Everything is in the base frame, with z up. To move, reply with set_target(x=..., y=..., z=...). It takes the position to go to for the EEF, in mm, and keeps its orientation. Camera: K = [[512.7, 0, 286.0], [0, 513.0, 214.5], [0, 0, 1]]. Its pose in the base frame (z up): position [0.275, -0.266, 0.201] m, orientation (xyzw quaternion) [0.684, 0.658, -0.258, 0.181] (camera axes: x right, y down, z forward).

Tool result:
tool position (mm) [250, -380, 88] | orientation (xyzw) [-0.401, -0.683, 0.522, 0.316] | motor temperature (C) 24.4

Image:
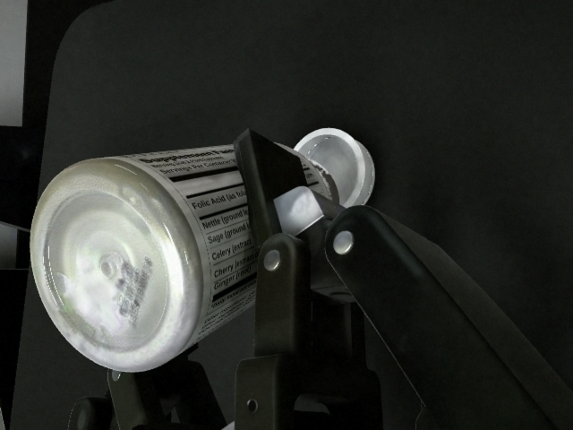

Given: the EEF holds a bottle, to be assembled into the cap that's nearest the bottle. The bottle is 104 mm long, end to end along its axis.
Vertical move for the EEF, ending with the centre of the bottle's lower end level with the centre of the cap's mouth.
set_target(x=250, y=-380, z=68)
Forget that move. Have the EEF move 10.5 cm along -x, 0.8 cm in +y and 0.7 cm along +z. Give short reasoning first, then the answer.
Now at [250, -380, 88]
Move by [-105, 8, 7]
x: 250 - 105 = 145
y: -380 + 8 = -372
z: 88 + 7 = 95
So: set_target(x=145, y=-372, z=95)
